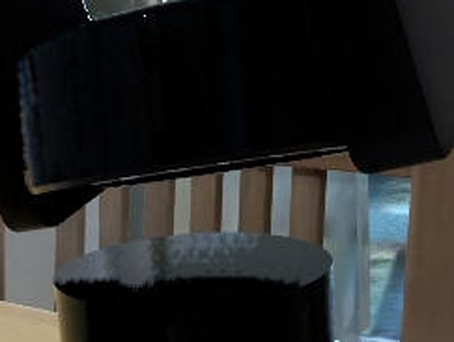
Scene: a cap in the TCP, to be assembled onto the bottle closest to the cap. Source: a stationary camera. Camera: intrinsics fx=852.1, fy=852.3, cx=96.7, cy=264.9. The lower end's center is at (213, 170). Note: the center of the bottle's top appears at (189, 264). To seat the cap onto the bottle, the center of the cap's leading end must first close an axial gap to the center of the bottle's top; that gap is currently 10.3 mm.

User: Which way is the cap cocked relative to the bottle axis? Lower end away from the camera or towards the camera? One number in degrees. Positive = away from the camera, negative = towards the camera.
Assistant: -10

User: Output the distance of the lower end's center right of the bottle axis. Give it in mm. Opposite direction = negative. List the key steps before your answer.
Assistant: Lower end at (213, 170), bottle at (189, 264)
Gap along the axis ≈ 10.3 mm
Pushed straight on, it lands at (219, 264)
Its miss has a component of 29.8 px right
Scale that way ≈ 9.19 px/mm
Offset = 29.8 / 9.19 = 3.2 mm
=> 3.2
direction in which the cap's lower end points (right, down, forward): [0.14, 0.99, 0.07]
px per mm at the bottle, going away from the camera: 2.3
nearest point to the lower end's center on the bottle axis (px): (182, 171)
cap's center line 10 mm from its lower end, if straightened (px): (206, 74)
